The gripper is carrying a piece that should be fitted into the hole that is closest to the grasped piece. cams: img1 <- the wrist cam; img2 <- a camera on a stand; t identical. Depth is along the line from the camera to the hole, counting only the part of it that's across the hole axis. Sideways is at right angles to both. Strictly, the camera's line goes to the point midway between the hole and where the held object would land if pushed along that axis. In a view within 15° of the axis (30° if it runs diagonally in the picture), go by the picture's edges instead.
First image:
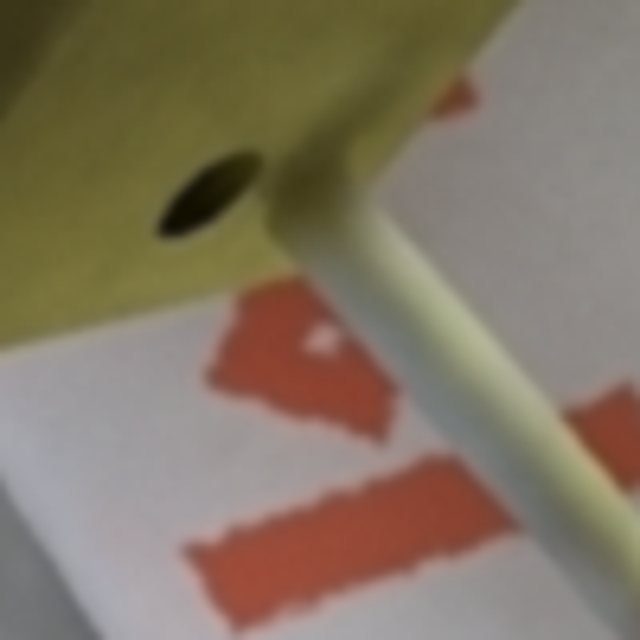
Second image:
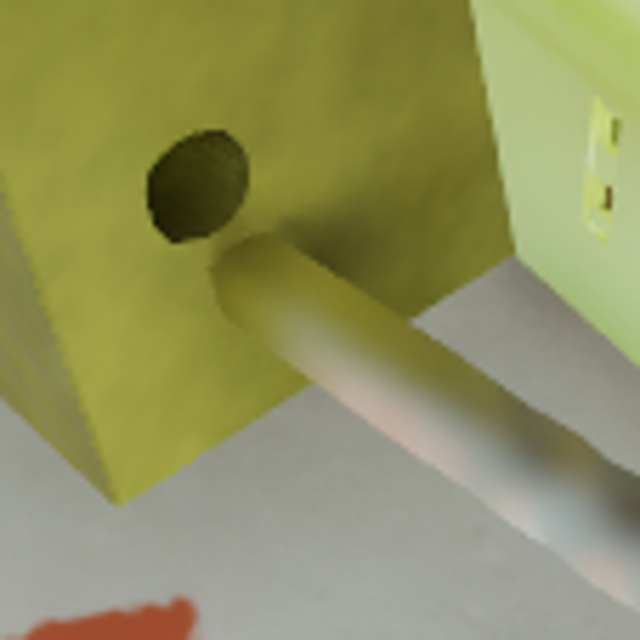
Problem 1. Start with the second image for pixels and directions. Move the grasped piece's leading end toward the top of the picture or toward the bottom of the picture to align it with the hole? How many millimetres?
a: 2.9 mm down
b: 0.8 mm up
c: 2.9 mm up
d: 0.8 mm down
c
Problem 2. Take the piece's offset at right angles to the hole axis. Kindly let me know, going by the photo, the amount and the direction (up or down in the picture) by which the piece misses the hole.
Down, 2.9 mm
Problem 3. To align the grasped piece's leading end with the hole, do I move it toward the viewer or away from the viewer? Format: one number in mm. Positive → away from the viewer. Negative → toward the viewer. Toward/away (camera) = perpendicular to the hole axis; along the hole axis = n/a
-5.8
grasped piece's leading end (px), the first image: (297, 189)
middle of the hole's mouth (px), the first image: (209, 195)
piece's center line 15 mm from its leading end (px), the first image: (456, 376)
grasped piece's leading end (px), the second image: (242, 271)
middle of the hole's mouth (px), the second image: (197, 186)
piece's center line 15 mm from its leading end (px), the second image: (382, 367)
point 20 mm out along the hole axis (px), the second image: (388, 308)
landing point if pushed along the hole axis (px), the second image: (231, 263)
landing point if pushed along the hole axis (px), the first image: (283, 173)
